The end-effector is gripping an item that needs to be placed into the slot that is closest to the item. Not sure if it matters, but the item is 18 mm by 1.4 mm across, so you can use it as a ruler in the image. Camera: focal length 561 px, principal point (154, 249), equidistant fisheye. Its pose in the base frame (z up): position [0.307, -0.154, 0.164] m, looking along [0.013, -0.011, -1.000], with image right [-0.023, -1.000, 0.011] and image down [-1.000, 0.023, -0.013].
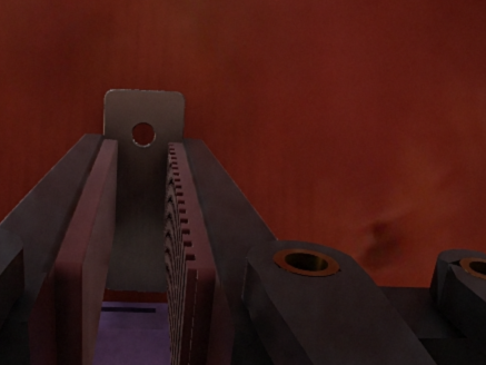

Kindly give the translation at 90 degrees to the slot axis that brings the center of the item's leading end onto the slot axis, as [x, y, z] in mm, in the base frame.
[-0.7, 5.0, 2.7]
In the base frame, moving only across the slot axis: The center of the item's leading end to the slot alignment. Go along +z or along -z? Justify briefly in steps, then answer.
Move right ≈ -5.1 mm, along [-0.04, -1.00, -0.04]
Move to the far side ≈ -2.7 mm, along [0.34, 0.02, -0.94]
z: -5.1 × -0.04 + -2.7 × -0.94 = 2.7 mm
Answer: +z
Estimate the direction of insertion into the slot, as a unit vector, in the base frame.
[-0.94, 0.05, -0.34]
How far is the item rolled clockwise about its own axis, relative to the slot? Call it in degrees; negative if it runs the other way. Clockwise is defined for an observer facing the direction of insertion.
+1
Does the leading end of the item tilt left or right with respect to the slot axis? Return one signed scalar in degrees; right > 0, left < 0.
-1
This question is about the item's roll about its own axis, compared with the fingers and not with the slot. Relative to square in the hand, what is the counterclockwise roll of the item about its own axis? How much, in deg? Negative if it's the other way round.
-1
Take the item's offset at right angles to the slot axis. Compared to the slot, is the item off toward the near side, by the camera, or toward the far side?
Toward the far side, 2.7 mm.
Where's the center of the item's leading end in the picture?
(137, 291)
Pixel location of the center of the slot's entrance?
(116, 309)
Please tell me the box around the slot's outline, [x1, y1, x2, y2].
[76, 305, 156, 312]
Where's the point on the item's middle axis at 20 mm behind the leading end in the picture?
(140, 211)
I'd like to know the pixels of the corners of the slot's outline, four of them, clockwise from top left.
(77, 305), (155, 308), (156, 312), (76, 310)
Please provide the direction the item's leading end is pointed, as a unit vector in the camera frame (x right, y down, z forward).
[-0.04, 0.94, 0.32]
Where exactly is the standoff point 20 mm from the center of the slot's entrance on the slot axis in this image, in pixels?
(116, 230)
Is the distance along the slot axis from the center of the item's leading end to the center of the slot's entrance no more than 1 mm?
No
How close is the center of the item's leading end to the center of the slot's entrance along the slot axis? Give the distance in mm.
3.8 mm
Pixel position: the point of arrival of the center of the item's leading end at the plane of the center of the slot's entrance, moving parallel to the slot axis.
(137, 305)
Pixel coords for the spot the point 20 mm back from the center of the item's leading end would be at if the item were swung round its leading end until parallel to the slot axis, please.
(138, 211)
